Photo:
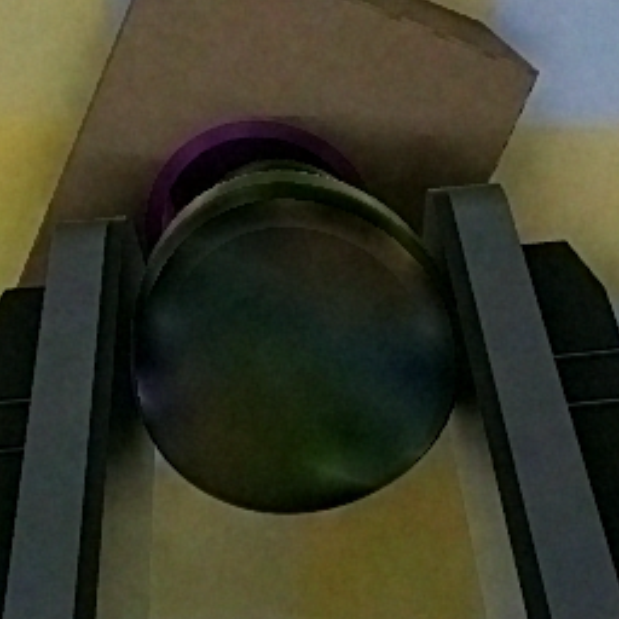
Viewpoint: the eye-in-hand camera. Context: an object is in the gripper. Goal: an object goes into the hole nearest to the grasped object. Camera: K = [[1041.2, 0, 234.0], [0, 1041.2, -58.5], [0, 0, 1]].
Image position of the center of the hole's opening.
(261, 230)
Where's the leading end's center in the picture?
(282, 245)
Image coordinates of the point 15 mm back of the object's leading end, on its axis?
(284, 297)
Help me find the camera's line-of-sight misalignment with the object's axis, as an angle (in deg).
20
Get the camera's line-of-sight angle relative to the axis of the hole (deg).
23
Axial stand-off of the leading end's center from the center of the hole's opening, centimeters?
0.3 cm
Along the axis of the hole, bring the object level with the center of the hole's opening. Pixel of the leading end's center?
(281, 233)
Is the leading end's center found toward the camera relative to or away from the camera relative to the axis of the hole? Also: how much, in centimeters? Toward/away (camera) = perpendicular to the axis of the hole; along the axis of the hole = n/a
0.1 cm away
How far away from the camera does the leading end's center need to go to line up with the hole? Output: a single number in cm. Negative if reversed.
-0.1
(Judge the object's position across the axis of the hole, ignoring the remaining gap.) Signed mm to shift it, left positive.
2 mm
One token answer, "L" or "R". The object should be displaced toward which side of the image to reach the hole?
L
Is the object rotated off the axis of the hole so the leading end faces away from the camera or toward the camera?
Away
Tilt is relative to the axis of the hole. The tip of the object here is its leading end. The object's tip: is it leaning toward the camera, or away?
away
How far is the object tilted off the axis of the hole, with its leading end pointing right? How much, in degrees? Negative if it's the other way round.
+1
